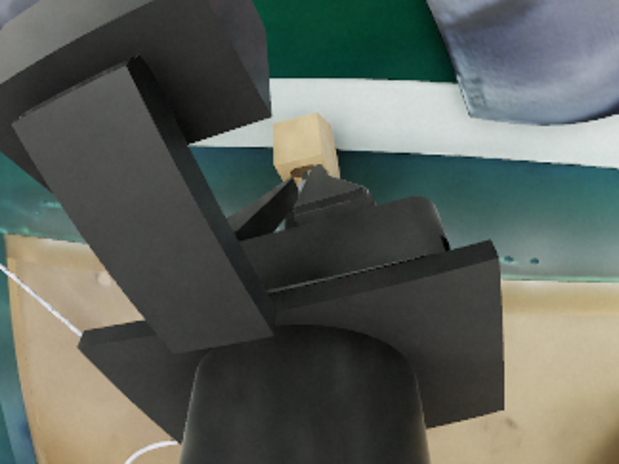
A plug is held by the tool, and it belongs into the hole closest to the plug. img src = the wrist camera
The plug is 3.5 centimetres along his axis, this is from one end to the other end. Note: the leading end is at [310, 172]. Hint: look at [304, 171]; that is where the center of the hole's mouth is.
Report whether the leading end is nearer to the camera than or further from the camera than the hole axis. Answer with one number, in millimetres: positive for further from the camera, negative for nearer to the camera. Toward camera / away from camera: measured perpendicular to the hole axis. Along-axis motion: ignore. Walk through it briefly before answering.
Leading end at [310, 172], hole at [304, 171]
Gap along the axis ≈ 3.8 mm
Pushed straight in, it lands at [309, 165]
Its miss has a component of 4.8 px nearer to the camera
Scale that way ≈ 1.37 px/mm
Offset = 4.8 / 1.37 = 3.5 mm
Final answer: -3.5
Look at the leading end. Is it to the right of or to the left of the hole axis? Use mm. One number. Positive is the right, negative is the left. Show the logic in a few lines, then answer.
Leading end at [310, 172], hole at [304, 171]
Gap along the axis ≈ 3.8 mm
Pushed straight in, it lands at [309, 165]
Its miss has a component of 5.7 px to the right
Scale that way ≈ 2.19 px/mm
Offset = 5.7 / 2.19 = 2.6 mm
Final answer: 2.6
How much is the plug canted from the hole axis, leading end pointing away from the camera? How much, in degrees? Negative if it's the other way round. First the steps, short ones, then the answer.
Leading end at [310, 172]
10 mm back along its center line: [311, 188]
If it were straight, that would be at [312, 190]
The difference has a component of 1.6 px nearer to the camera
At about 1.36 px/mm, that's 1.6 / 1.36 = 1.2 mm
Its tail end leans asin(1.2 / 10) = 7° that way, so its leading end points further from the camera
Final answer: 7
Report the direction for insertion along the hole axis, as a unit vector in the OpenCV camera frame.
[-0.11, -0.83, 0.55]
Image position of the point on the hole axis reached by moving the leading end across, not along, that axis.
[304, 177]
